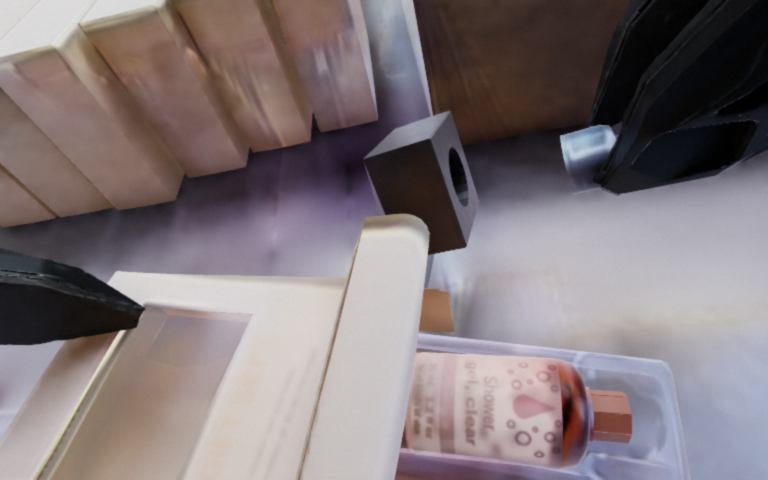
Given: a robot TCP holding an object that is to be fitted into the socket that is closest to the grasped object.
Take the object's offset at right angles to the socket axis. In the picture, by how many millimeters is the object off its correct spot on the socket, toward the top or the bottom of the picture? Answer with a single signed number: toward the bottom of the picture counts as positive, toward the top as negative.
+5 mm
